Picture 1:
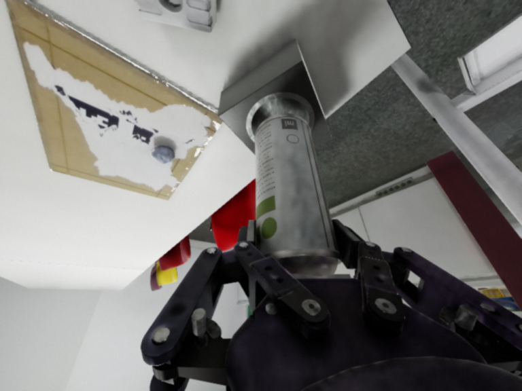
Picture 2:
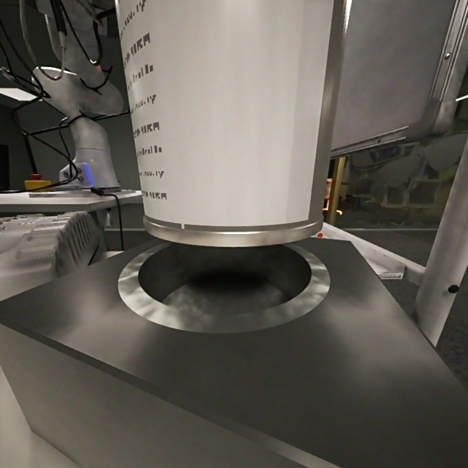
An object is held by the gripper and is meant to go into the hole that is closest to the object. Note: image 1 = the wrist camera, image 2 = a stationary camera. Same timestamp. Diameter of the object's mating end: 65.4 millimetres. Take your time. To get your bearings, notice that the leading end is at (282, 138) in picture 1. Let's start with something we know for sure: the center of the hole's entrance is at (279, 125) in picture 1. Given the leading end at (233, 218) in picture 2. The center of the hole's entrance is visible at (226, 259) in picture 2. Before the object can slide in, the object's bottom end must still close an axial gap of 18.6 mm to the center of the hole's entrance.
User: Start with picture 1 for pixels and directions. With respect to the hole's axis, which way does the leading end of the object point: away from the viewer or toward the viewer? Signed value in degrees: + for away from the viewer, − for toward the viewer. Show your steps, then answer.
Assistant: Leading end at (282, 138)
50 mm back along its center line: (286, 171)
If it were straight, that would be at (286, 171)
The difference has a component of 0.0 px toward the viewer
At about 0.6 px/mm, that's 0.0 / 0.6 = 0.0 mm
Its back end leans asin(0.0 / 50) = 0° that way
Answer: 0
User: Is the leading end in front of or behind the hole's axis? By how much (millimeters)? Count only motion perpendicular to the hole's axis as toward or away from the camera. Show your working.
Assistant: Picture 1: leading end at (282, 138), hole at (279, 125)
Picture 2: leading end at (233, 218), hole at (226, 259)
Let g be the gap along the axis, d the offset away from picture 1's camera, and s the offset to the right in picture 1
s ≈ 0.8 mm
In picture 1 it looks 14.2 mm out along the axis: 0.62 g + 0.78 d = 14.2
In picture 2 it looks 16.3 mm out along the axis: 0.91 g - 0.28 d + 0.3 s = 16.3
Solving: g = 18.7 mm, d = 3.4 mm
Answer: behind, 3.4 mm
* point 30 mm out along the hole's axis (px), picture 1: (282, 143)
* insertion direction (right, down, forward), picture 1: [-0.03, -0.85, 0.52]
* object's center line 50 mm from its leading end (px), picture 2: (233, 67)
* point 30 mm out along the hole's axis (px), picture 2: (225, 188)
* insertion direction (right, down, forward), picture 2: [0.00, 0.96, 0.28]
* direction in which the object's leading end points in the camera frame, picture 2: [0.00, 0.96, 0.29]
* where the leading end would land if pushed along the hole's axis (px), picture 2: (233, 260)
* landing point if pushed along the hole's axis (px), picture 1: (280, 127)
